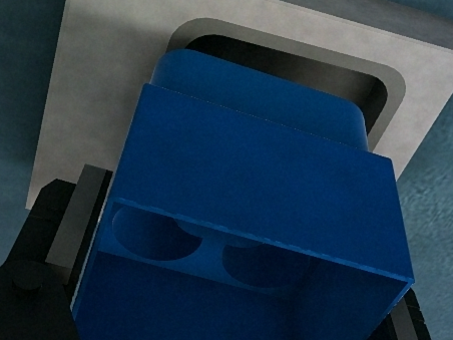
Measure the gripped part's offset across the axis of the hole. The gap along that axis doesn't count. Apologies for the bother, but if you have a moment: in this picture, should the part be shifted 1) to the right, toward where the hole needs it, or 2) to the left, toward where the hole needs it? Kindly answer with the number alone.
1

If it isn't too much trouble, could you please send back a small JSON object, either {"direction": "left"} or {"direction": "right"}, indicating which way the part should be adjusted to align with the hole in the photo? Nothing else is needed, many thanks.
{"direction": "right"}

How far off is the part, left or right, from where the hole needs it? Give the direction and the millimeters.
7.8 mm left

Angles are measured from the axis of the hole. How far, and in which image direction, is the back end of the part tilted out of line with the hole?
6.0° to the left

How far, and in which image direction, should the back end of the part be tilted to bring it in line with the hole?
6.0° to the right

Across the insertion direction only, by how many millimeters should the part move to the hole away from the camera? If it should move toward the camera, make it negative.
+0.8 mm
